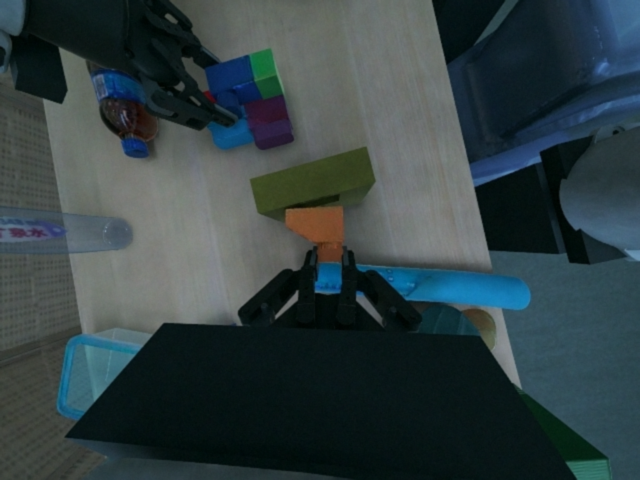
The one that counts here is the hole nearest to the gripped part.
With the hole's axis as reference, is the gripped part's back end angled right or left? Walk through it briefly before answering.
Leading end at (315, 211)
30 mm back along its center line: (315, 237)
If it were straight, that would be at (321, 237)
The difference has a component of 5.6 px left
At about 0.89 px/mm, that's 5.6 / 0.89 = 6.3 mm
Its back end leans asin(6.3 / 30) = 12° that way, so its leading end points right
Final answer: left
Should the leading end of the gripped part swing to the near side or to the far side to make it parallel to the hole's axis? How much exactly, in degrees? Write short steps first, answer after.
If it were straight, the gripped part would be seen about 80° from end-on
It's seen about 73° from end-on
Its back end leans 80 - 73 = 7° to the near side, so its leading end points to the far side
Final answer: near side, 7°
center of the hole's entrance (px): (313, 204)
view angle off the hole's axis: 78°
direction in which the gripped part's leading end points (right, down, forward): [-0.03, -0.99, 0.15]
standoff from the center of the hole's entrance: 10.8 mm
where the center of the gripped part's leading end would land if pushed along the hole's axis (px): (312, 202)
